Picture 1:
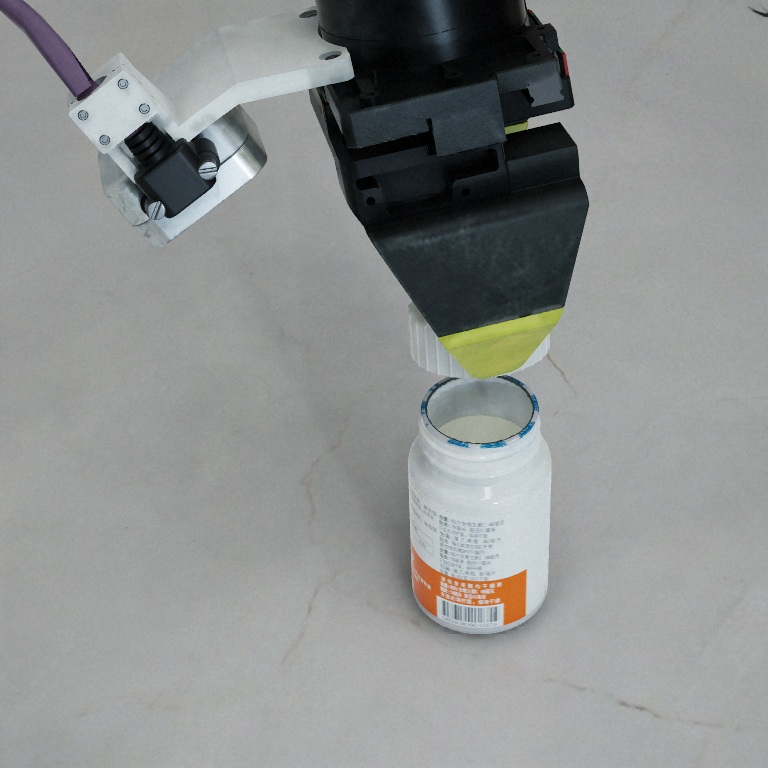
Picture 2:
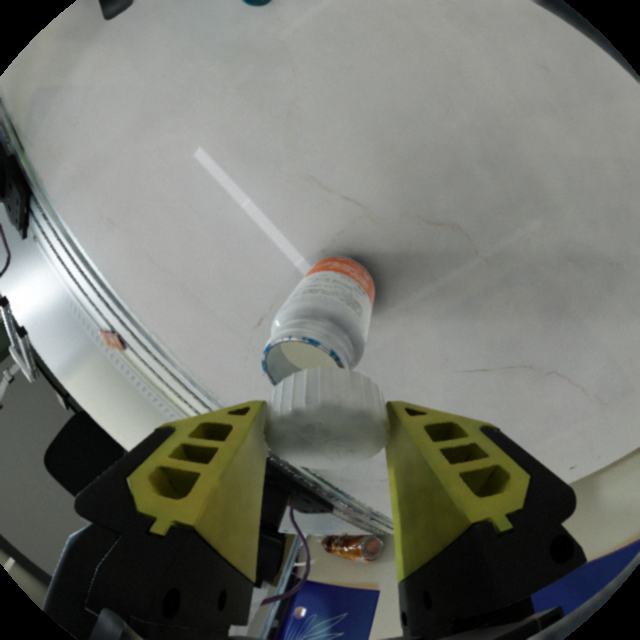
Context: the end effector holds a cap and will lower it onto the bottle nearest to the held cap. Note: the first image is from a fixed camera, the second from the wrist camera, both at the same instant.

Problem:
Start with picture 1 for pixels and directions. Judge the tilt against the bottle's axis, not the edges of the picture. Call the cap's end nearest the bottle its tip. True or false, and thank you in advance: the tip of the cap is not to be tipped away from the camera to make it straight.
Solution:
False

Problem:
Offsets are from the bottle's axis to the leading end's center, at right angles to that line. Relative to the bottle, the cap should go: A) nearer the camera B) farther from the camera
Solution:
A

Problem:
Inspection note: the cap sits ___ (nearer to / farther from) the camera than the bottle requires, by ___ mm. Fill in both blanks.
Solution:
Farther from, 13 mm

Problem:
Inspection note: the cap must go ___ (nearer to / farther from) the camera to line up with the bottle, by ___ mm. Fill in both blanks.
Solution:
Nearer to, 13 mm

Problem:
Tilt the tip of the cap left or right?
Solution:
Left

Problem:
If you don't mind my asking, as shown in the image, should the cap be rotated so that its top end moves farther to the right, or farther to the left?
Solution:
Its top end should move 3° farther to the right.
